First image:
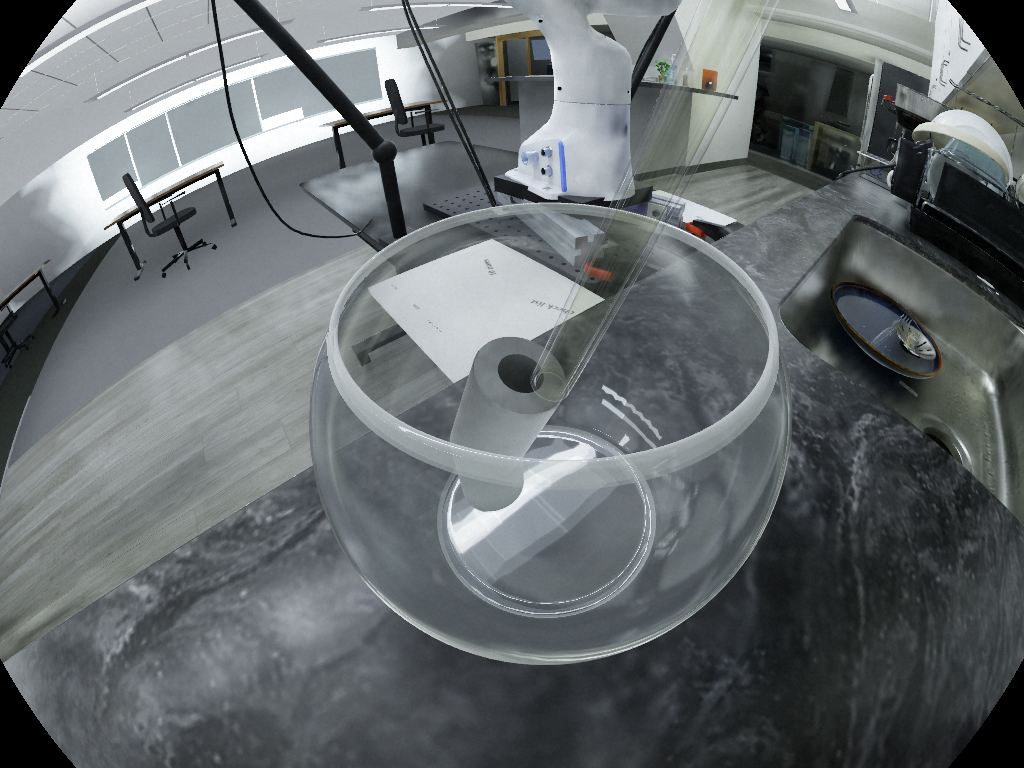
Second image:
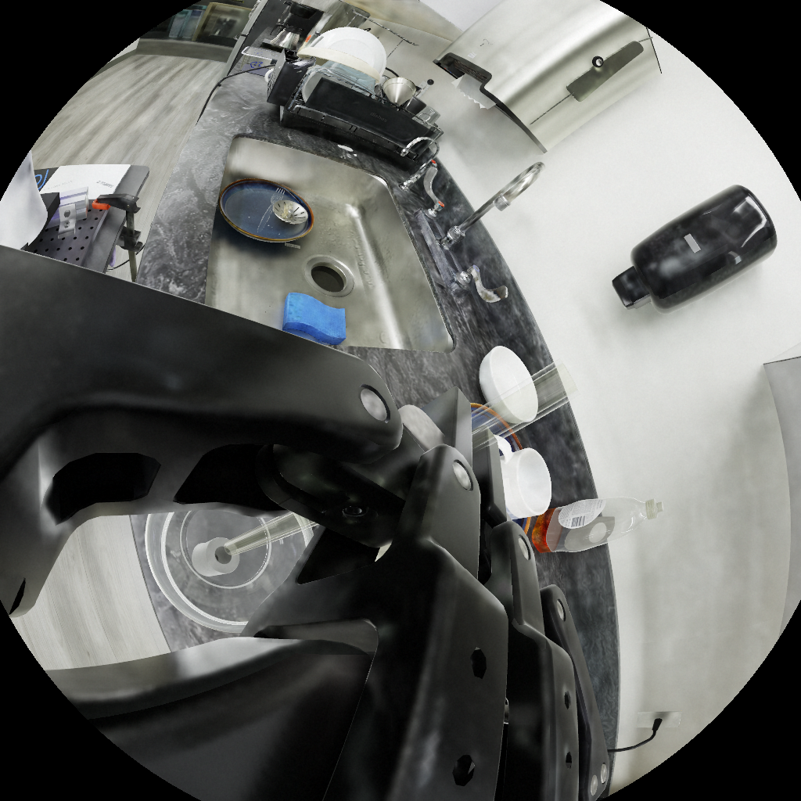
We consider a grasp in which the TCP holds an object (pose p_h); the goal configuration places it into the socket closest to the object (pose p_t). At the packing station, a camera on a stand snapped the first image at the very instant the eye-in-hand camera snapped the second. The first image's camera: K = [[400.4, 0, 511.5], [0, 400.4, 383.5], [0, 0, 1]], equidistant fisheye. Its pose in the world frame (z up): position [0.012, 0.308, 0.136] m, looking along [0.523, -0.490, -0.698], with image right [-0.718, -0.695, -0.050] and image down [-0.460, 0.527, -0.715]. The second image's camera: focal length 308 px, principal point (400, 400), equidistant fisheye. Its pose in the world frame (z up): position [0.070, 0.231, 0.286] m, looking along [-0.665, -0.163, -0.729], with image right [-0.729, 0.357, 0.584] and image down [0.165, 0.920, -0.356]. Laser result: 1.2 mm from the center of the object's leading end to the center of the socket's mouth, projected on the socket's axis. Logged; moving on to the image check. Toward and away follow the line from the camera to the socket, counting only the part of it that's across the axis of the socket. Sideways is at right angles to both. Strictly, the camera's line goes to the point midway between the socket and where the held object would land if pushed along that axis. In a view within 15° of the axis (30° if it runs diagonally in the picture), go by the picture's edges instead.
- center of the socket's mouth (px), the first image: (521, 372)
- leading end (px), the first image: (549, 385)
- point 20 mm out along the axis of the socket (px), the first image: (547, 318)
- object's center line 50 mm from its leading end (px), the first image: (640, 209)
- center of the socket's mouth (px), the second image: (223, 555)
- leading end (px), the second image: (231, 548)
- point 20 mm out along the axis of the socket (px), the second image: (233, 551)
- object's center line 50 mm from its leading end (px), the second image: (260, 536)
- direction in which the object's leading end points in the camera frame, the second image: [-0.73, 0.49, 0.47]
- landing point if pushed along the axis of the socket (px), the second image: (230, 548)
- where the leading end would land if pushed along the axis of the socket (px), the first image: (548, 387)

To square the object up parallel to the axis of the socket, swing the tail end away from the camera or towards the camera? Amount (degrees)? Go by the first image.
towards, 1°

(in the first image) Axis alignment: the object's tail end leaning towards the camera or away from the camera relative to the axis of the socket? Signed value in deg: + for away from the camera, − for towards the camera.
1

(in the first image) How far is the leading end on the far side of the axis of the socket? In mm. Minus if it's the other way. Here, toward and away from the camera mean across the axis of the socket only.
0.0

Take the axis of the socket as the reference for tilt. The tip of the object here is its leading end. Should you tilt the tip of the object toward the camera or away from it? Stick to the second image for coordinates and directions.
toward

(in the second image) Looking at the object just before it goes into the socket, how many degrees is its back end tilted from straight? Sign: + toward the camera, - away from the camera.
+2°

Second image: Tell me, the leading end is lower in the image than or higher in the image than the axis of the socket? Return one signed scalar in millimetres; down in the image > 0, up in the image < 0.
-2.8

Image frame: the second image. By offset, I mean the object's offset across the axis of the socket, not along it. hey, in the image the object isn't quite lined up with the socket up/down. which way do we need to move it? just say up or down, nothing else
down
